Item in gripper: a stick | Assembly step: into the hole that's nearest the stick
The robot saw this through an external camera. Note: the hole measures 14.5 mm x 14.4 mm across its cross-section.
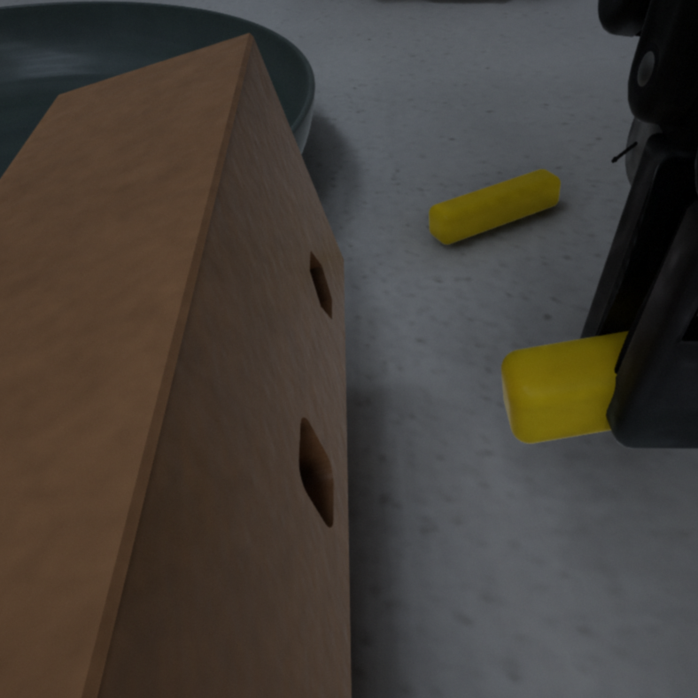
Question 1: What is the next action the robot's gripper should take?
Tilt the stick's tail end 4.3 deg up in the image and 5.5 deg towards the camera, pivoting on its leading end. Move the stick 3.8 mm down in the image and 3.5 mm towards the camera. Then slide it straight in.
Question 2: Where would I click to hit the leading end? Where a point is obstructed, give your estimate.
(505, 399)
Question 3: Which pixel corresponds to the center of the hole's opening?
(317, 472)
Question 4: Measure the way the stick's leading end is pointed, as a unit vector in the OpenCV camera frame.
[-0.99, 0.17, 0.02]
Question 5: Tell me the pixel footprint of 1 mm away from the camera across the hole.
1.8
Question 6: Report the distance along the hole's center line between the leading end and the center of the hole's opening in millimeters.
30.6 mm
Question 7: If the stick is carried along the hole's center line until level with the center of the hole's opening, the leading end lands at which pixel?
(317, 447)
